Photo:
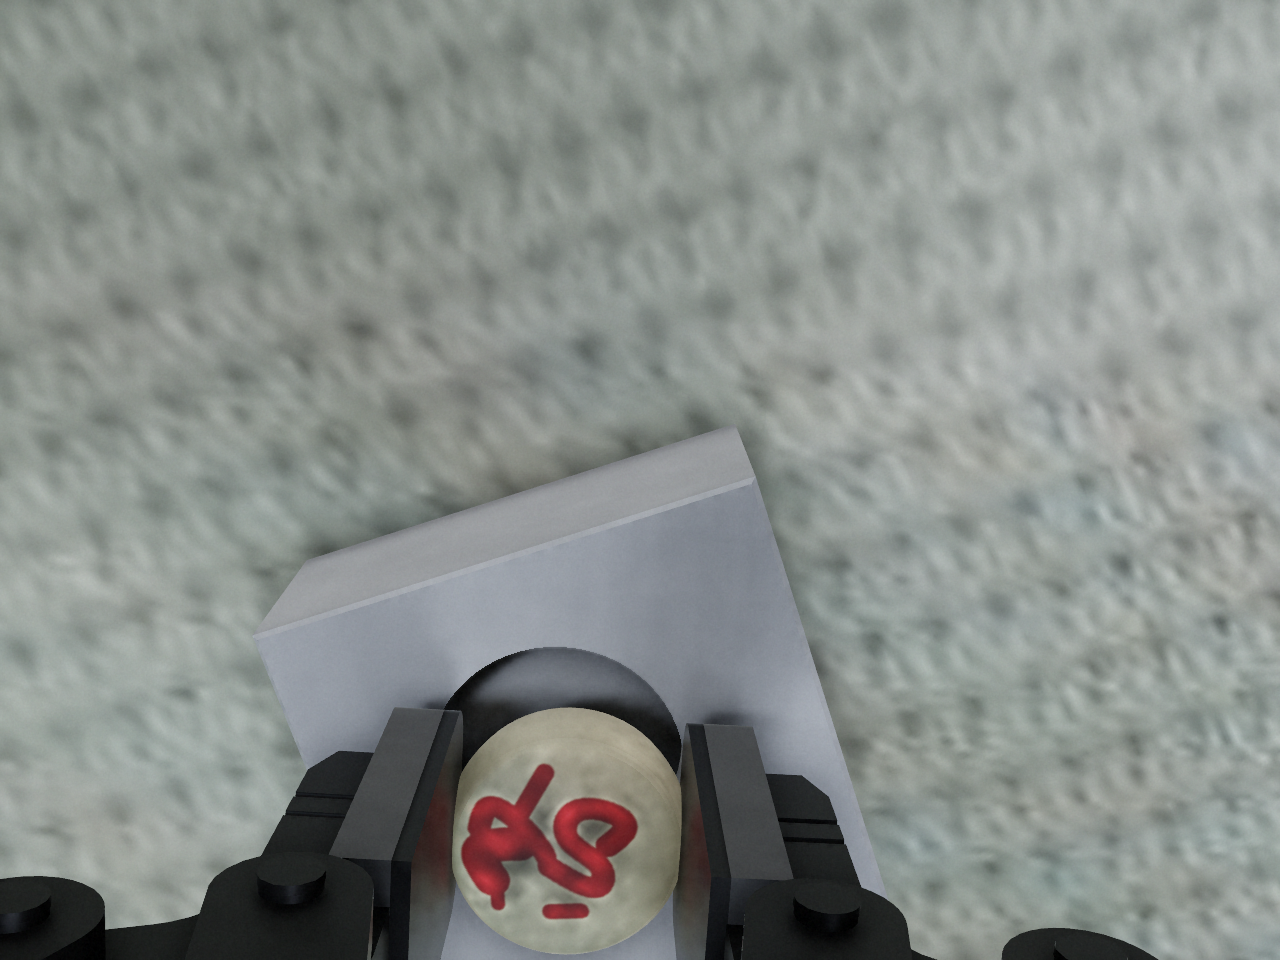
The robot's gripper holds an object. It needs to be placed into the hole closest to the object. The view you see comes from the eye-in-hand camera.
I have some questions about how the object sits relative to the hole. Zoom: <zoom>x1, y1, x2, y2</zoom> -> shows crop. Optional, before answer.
<zoom>330, 450, 840, 960</zoom>
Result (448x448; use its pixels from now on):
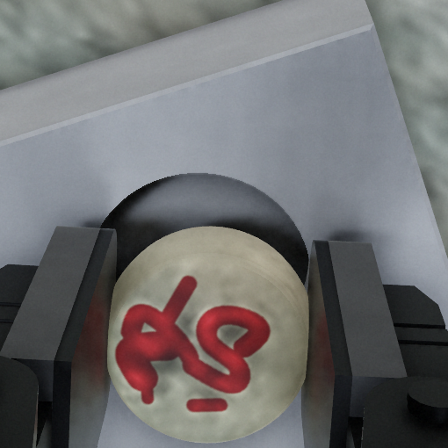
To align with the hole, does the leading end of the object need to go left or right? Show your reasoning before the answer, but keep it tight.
Leading end at (210, 313), hole at (198, 279)
Gap along the axis ≈ 0.2 mm
Pushed straight in, it lands at (210, 312)
Its miss has a component of 14.4 px right
Scale that way ≈ 8.18 px/mm
Offset = 14.4 / 8.18 = 1.8 mm
Final answer: Left
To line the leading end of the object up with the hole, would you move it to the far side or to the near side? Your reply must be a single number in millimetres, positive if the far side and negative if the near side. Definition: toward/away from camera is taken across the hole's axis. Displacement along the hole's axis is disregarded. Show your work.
Leading end at (210, 313), hole at (198, 279)
Gap along the axis ≈ 0.2 mm
Pushed straight in, it lands at (210, 312)
Its miss has a component of 32.8 px to the far side
Scale that way ≈ 7.58 px/mm
Offset = 32.8 / 7.58 = 4.3 mm
Final answer: -4.3
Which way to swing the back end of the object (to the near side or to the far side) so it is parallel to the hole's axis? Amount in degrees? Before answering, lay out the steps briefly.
Leading end at (210, 313)
10 mm back along its center line: (207, 351)
If it were straight, that would be at (207, 352)
The difference has a component of 0.9 px to the near side
At about 7.97 px/mm, that's 0.9 / 7.97 = 0.1 mm
Its back end leans asin(0.1 / 10) = 1° that way, so its leading end points to the far side
Final answer: 1 deg to the far side
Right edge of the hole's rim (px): (310, 288)
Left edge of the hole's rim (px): (86, 270)
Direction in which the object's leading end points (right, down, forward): [-0.02, -0.22, 0.98]
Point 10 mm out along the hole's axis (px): (195, 315)
